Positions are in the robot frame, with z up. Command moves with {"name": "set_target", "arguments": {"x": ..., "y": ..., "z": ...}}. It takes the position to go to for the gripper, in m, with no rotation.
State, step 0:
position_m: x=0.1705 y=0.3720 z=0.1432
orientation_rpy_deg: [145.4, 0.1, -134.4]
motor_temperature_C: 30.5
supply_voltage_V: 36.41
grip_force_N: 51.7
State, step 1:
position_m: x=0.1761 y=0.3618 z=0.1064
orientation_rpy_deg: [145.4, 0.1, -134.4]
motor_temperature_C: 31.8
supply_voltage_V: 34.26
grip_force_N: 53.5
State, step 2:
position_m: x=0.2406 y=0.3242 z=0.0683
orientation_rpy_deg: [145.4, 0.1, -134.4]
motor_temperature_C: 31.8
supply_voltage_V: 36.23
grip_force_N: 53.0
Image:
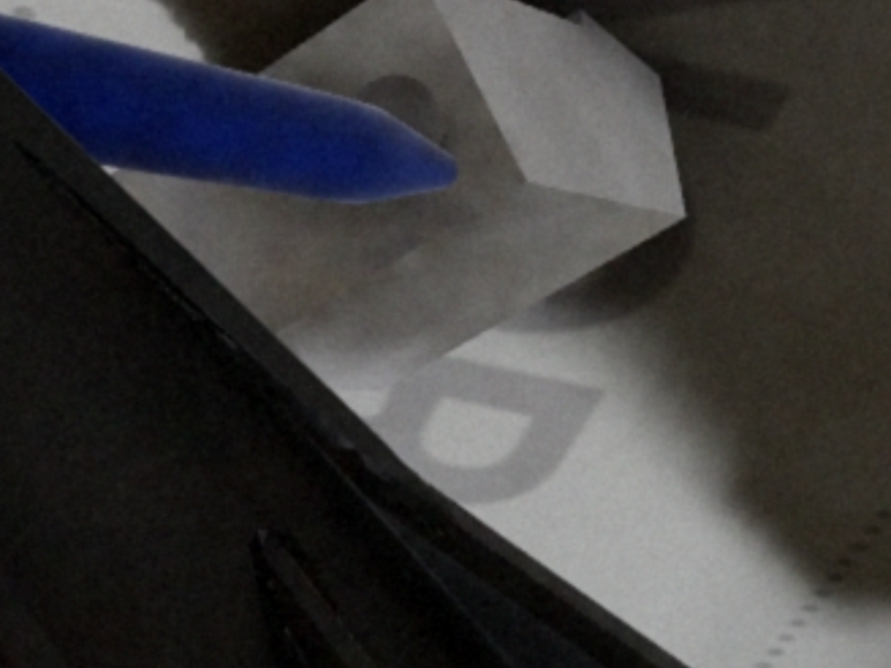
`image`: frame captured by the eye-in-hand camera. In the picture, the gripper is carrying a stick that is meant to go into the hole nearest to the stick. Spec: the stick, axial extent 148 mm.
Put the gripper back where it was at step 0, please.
{"name": "set_target", "arguments": {"x": 0.1705, "y": 0.3720, "z": 0.1432}}
